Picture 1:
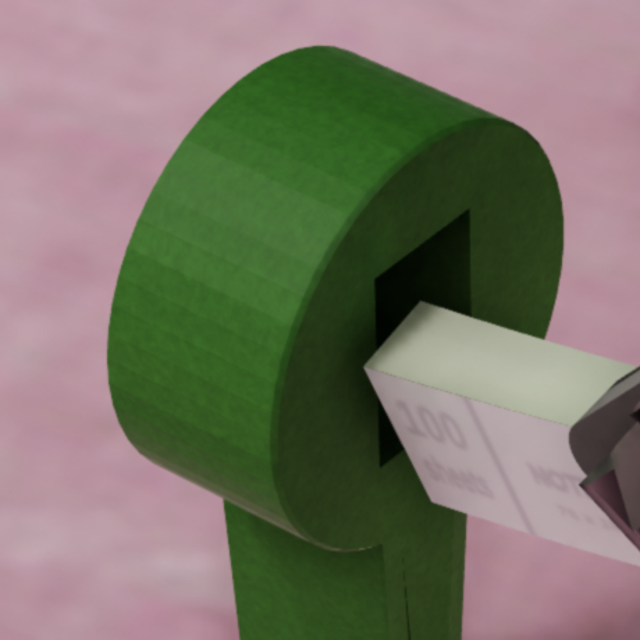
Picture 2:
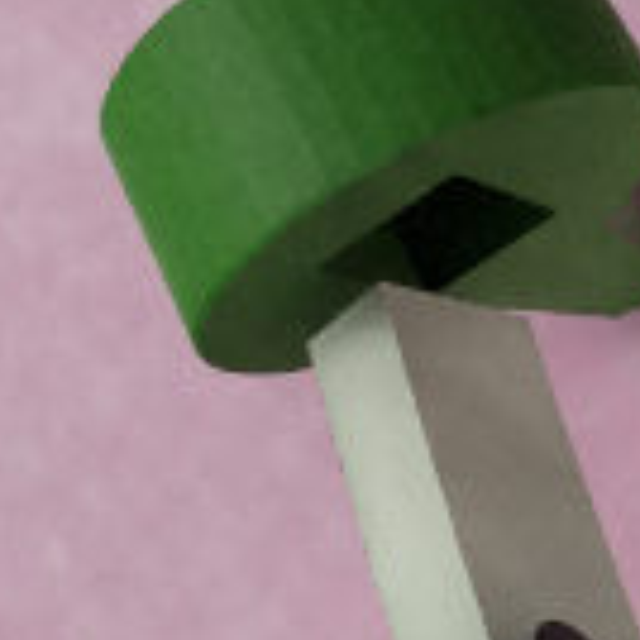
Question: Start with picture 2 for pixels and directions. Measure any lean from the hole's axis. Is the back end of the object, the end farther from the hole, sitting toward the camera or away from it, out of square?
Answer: Toward the camera
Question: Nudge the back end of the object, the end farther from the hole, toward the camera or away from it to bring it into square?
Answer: Away from it
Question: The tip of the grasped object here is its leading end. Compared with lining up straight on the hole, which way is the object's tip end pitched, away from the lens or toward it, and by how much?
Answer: Away from the lens, 12°
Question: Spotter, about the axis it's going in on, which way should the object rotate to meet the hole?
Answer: Clockwise
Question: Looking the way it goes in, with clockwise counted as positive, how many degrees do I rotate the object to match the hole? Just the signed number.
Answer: +14
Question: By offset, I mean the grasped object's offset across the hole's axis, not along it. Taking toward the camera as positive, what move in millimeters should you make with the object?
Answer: 3.7 mm
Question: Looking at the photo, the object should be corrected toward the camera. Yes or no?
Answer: Yes
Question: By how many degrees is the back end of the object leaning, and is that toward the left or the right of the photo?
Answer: 6°, toward the left.
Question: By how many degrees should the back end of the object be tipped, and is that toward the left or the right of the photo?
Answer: 6°, toward the right.
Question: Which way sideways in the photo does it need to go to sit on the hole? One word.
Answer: right
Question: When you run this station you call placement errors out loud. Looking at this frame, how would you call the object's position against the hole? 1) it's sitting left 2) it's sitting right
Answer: 1
